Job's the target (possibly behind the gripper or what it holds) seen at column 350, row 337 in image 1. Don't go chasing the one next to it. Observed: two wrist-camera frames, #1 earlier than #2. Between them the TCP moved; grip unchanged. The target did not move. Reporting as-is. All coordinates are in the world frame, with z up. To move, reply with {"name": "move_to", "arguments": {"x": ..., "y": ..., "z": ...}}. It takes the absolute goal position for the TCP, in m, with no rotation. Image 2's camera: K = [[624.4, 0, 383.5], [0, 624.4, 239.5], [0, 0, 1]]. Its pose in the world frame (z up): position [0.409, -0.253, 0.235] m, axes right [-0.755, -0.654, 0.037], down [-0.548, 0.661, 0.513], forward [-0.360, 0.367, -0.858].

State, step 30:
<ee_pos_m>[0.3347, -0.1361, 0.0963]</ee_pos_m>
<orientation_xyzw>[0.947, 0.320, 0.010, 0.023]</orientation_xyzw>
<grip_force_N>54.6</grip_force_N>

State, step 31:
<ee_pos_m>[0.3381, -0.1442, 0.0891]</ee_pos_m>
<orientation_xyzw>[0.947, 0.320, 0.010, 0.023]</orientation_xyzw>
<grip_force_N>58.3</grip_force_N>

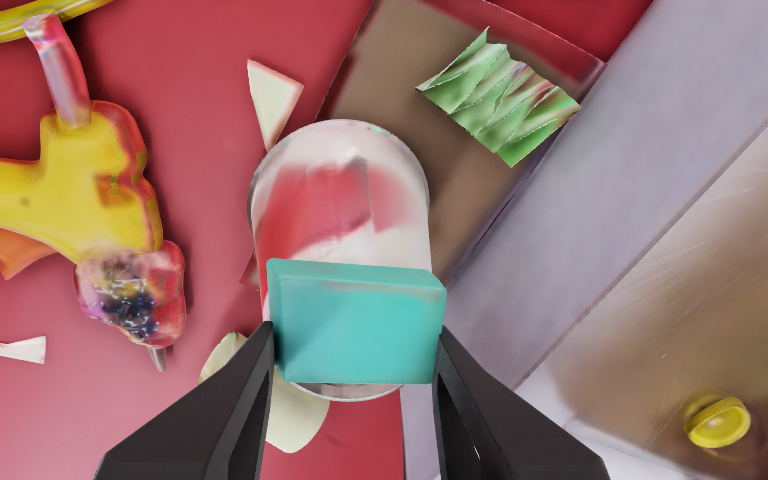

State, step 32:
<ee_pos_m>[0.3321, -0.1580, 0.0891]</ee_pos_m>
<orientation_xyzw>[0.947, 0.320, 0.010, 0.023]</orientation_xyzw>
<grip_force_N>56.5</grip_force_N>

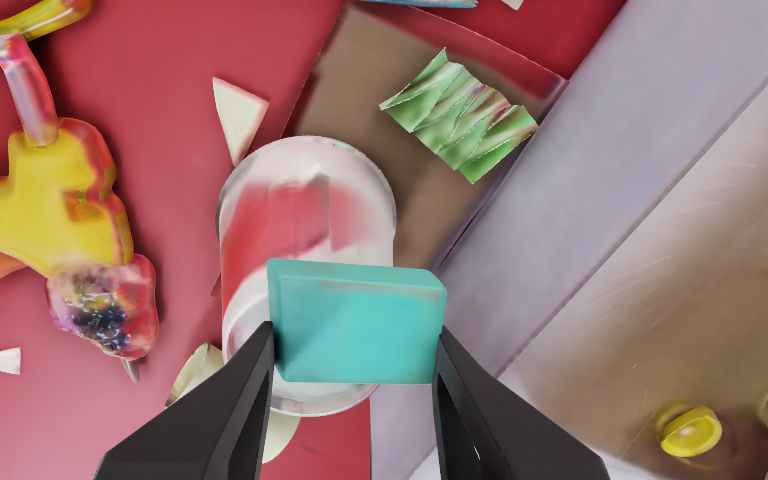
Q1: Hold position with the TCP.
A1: {"name": "move_to", "arguments": {"x": 0.3321, "y": -0.1580, "z": 0.0891}}

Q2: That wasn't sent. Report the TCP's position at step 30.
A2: [0.3347, -0.1361, 0.0963]

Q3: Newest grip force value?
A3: 56.5 N
